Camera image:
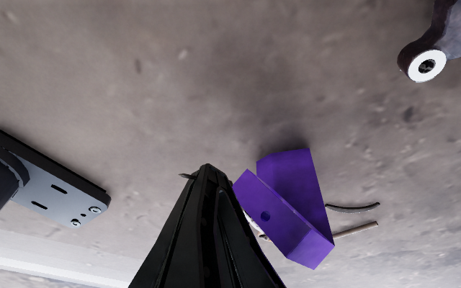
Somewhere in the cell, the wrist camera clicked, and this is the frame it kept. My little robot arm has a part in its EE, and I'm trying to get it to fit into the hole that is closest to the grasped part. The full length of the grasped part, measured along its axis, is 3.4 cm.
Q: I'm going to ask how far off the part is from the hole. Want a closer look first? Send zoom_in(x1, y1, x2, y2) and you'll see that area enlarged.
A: zoom_in(190, 130, 300, 240)
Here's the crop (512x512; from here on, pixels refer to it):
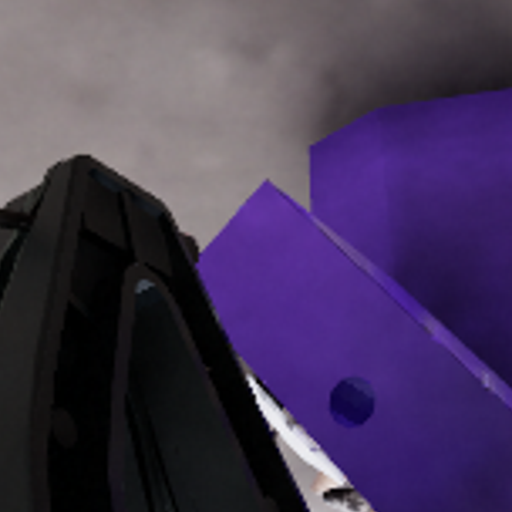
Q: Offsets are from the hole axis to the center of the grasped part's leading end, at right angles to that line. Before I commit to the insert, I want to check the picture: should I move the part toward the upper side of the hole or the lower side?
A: Move it toward the lower side in the picture.
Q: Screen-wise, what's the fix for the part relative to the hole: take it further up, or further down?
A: Take it further down on the screen.
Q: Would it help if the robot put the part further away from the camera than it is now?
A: No
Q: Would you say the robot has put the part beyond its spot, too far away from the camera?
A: Yes
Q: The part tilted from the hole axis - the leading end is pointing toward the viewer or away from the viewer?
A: Away
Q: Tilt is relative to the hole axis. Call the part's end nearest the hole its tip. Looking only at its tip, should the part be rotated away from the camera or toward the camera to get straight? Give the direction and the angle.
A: Toward the camera, 9°
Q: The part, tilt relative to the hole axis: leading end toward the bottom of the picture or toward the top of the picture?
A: Up
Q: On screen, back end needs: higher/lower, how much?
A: Higher, 12°
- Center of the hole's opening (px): (352, 401)
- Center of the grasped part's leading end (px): (182, 254)
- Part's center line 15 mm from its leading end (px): (90, 235)
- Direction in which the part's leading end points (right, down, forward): [0.55, 0.23, 0.81]
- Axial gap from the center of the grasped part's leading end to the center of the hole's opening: 30.4 mm
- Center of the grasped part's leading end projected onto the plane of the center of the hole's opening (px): (326, 349)
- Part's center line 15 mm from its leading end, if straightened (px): (91, 194)
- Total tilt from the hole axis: 15°
